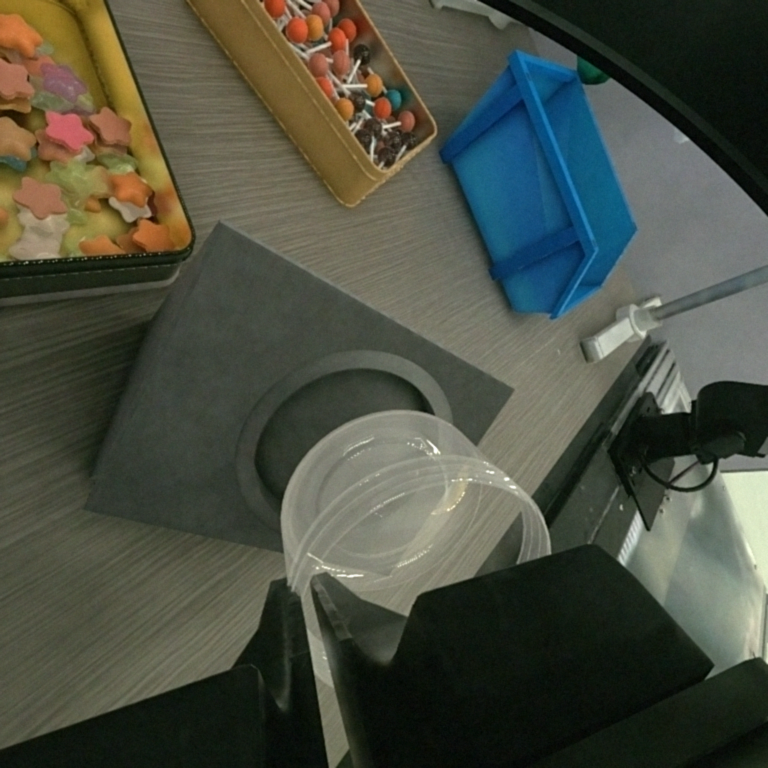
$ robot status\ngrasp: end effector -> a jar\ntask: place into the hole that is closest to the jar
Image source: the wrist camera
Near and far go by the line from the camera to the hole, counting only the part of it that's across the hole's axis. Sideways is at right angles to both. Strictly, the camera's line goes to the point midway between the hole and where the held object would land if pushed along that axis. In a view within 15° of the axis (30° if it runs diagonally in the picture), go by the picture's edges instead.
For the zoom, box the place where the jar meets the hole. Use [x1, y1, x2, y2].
[210, 280, 560, 630]
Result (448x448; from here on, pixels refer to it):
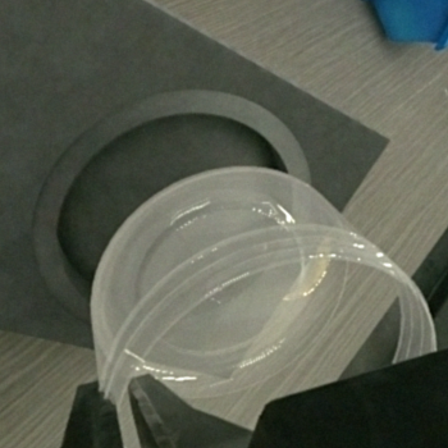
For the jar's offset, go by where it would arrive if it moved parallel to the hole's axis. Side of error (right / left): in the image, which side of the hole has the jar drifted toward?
Right
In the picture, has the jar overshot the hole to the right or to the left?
It has overshot to the right.
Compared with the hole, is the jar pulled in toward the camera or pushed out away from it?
Pushed out
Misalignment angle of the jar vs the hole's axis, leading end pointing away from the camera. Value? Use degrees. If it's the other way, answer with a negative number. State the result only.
3
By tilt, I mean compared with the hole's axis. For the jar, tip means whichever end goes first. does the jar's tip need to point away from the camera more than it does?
no
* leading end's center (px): (221, 277)
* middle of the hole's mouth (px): (182, 225)
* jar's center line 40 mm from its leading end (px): (267, 369)
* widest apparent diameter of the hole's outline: 245 px
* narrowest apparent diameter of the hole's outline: 198 px
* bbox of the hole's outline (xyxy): [57, 113, 292, 322]
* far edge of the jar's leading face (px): (259, 356)
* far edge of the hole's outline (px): (221, 305)
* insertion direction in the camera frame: [-0.31, -0.39, 0.87]
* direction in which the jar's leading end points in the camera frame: [-0.29, -0.34, 0.89]
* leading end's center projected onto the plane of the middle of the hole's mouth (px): (202, 239)
